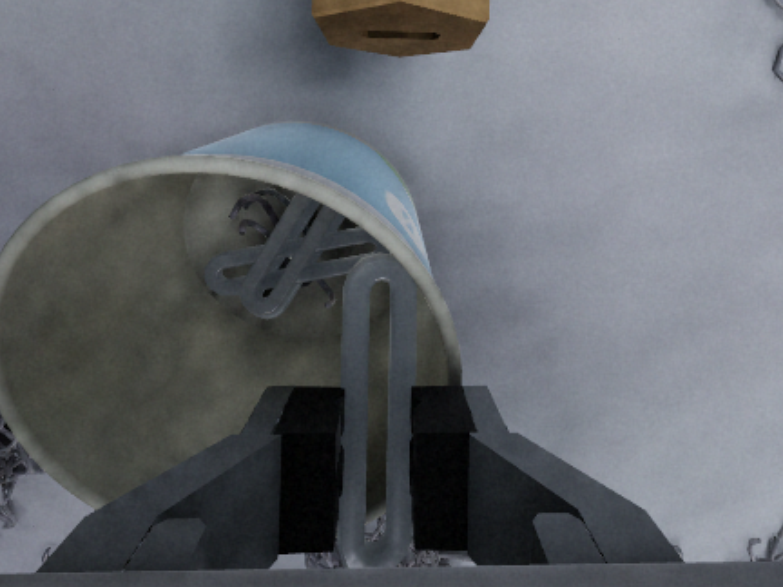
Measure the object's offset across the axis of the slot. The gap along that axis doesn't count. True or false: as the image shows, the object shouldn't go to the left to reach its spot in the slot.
True
